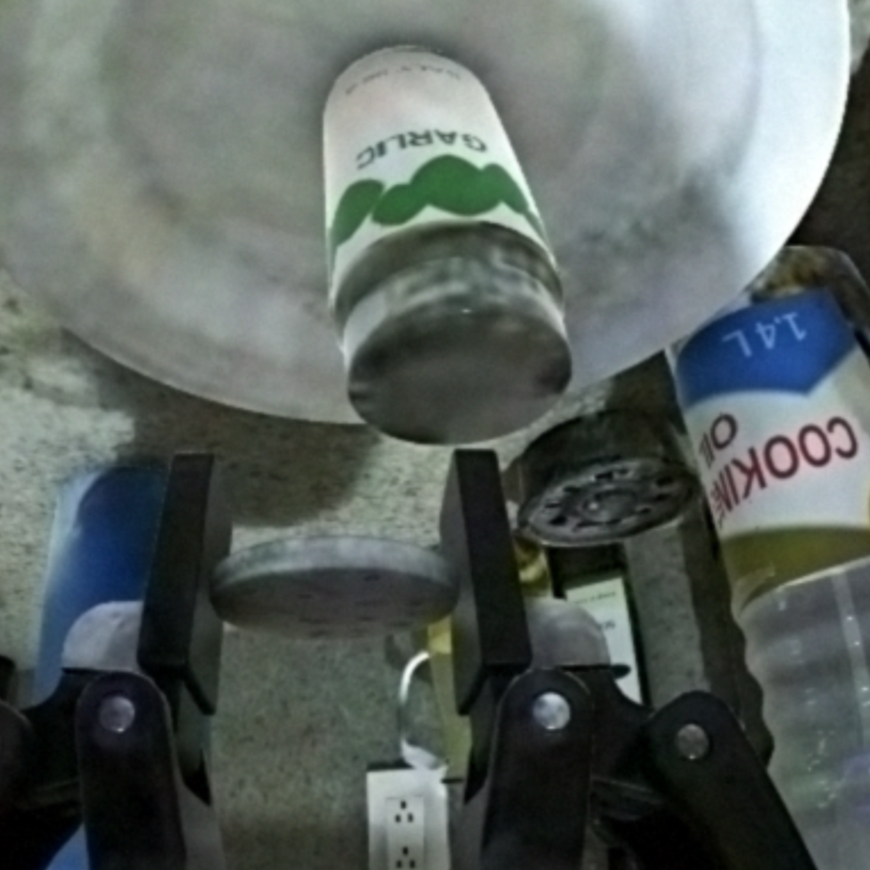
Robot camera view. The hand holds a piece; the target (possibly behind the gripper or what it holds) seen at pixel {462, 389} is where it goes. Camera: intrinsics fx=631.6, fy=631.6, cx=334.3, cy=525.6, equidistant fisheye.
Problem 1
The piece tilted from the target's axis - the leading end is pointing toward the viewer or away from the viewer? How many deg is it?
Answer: 0.4 deg away
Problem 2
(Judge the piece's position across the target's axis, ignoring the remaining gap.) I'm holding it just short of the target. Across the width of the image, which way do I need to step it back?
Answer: To the right.
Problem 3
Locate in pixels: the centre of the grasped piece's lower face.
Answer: (334, 581)
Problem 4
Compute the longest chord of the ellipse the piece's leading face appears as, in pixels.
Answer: 250
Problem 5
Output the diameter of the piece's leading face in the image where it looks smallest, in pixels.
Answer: 85
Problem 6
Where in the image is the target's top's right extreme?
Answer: (573, 382)
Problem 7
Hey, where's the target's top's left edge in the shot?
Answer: (346, 399)
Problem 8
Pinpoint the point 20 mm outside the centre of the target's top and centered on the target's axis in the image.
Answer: (477, 489)
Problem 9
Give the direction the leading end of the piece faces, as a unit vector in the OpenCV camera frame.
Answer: [-0.01, -0.91, 0.41]
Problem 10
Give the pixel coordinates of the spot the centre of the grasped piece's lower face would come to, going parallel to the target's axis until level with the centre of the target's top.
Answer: (329, 404)
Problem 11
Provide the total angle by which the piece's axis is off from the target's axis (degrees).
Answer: 0.8
